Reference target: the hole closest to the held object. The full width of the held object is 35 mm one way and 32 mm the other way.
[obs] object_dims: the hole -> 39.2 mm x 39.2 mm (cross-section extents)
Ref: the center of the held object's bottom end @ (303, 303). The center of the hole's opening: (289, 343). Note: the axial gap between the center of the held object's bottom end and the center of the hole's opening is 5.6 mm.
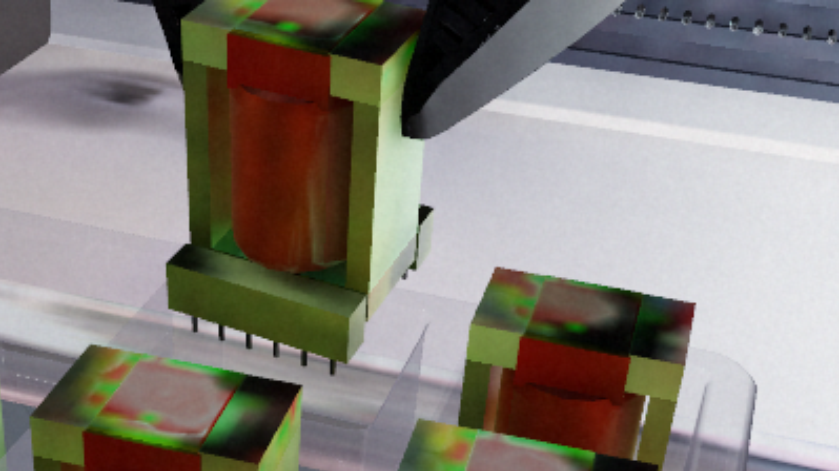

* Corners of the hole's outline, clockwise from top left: (224, 269), (435, 312), (368, 433), (130, 377)
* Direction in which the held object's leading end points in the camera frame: [-0.02, 0.78, 0.63]
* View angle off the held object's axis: 54.0°
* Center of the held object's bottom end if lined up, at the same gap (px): (290, 315)
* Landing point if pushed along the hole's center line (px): (301, 331)
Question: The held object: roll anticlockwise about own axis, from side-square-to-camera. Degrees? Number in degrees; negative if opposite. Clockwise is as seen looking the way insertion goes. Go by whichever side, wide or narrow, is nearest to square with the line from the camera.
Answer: -25.0
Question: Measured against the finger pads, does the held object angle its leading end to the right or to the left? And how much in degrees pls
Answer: Right, 0.1°
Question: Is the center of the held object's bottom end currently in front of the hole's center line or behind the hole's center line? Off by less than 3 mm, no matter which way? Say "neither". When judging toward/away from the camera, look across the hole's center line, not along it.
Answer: Behind
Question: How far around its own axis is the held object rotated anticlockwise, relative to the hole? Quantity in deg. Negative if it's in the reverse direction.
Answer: -6.2
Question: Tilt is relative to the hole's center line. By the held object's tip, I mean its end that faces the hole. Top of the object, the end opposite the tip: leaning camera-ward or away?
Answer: Camera-ward
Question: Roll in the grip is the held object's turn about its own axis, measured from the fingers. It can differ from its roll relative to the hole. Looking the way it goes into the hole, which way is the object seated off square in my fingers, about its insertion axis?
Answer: Clockwise
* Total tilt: 6.5°
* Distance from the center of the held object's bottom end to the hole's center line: 5 mm
